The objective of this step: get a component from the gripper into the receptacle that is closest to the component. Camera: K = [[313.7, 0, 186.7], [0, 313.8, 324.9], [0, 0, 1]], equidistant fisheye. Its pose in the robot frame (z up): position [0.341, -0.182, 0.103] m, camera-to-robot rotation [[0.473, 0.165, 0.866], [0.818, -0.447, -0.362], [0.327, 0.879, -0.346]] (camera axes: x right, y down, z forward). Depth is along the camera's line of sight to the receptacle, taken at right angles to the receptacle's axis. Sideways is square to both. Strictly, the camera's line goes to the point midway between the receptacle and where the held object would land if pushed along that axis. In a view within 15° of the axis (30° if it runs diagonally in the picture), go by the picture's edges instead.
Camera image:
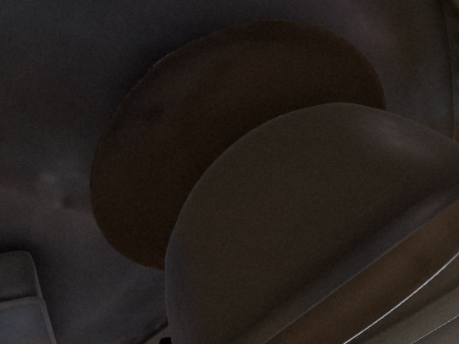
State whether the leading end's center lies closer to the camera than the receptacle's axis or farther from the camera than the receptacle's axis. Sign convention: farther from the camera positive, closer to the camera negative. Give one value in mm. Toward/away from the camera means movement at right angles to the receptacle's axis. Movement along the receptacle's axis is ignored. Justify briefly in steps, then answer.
Leading end at (280, 208), receptacle at (257, 176)
Gap along the axis ≈ 13.2 mm
Pushed straight in, it lands at (266, 187)
Its miss has a component of 14.7 px farther from the camera
Scale that way ≈ 1.41 px/mm
Offset = 14.7 / 1.41 = 10.4 mm
Answer: 10.4
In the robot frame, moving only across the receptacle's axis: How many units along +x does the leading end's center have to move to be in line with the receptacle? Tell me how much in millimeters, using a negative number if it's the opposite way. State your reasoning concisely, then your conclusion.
Move right ≈ -0.7 mm, along [-0.08, 1.00, 0.00]
Move farther from the camera ≈ -10.4 mm, along [1.00, 0.08, 0.00]
x: -0.7 × -0.08 + -10.4 × 1.0 = -10.3 mm
Answer: -10.3
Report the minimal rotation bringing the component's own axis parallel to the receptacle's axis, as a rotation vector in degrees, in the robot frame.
[6, -2, 0]
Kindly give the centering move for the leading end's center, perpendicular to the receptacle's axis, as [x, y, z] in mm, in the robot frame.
[-10.3, -1.5, 0.0]
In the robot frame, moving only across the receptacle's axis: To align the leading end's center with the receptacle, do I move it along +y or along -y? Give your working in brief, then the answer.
Move right ≈ -0.7 mm, along [-0.08, 1.00, 0.00]
Move farther from the camera ≈ -10.4 mm, along [1.00, 0.08, 0.00]
y: -0.7 × 1.0 + -10.4 × 0.08 = -1.5 mm
Answer: -y
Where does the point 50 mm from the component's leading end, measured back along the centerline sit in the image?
(353, 304)
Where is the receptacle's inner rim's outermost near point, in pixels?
(161, 62)
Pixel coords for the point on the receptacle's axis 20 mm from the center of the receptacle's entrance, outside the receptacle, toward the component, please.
(279, 210)
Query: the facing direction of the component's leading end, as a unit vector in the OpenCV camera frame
[-0.44, -0.83, 0.35]
